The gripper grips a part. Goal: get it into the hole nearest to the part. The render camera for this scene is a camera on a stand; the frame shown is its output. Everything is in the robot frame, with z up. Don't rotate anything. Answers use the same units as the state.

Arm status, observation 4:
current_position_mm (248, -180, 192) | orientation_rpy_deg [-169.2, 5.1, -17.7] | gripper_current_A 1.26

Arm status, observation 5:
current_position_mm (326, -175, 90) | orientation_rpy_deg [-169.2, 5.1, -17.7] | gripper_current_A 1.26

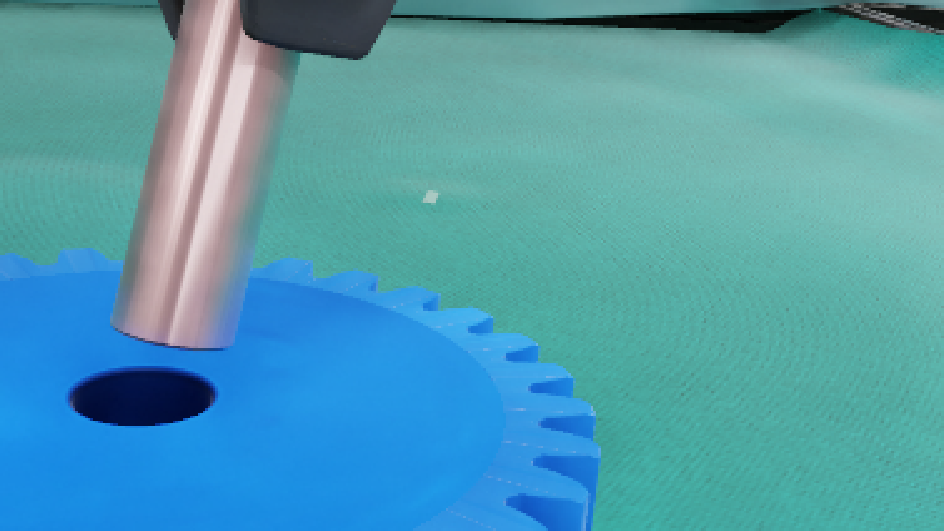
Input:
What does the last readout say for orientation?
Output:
[-169.2, 5.1, -17.7]
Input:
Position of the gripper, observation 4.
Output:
(248, -180, 192)
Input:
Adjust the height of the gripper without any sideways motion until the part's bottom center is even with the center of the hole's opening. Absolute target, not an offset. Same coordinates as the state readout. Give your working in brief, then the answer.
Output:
Now at (326, -175, 90)
Move by (0, 0, -10)
x: 326 + 0 = 326
y: -175 + 0 = -175
z: 90 - 10 = 80
Answer: (326, -175, 80)
